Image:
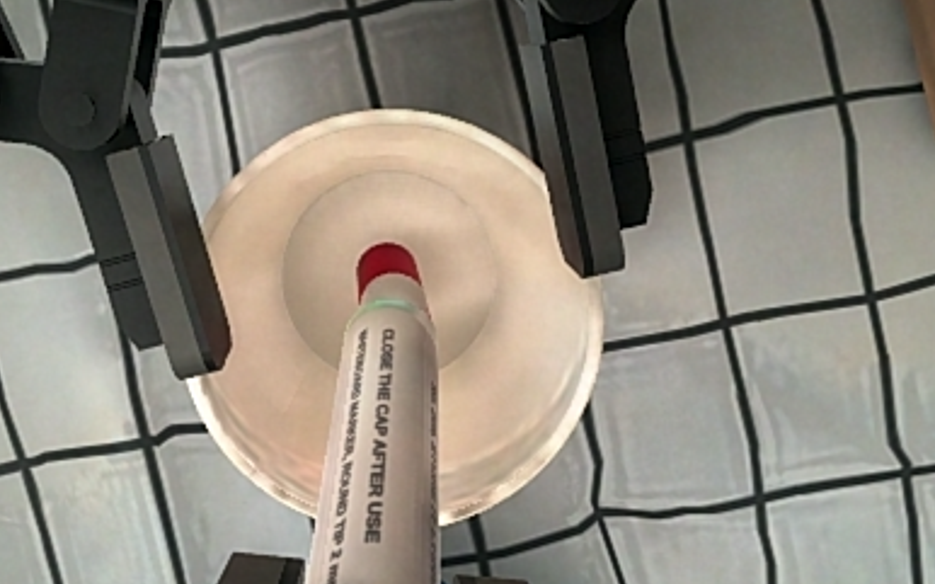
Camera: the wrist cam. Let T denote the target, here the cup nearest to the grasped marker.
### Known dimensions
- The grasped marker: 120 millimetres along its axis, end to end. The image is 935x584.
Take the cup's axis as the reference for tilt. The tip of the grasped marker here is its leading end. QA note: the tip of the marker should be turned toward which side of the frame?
Left

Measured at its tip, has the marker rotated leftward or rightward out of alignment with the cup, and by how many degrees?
Rightward, 2°

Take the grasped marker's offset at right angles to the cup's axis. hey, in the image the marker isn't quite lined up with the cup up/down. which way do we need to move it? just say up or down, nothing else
down

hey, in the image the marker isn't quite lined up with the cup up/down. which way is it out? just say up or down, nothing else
up

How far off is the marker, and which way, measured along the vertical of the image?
4.7 mm toward the top

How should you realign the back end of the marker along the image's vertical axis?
Tilt it up

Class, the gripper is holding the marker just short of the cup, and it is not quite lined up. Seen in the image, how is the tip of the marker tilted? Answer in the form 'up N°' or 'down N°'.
up 20°
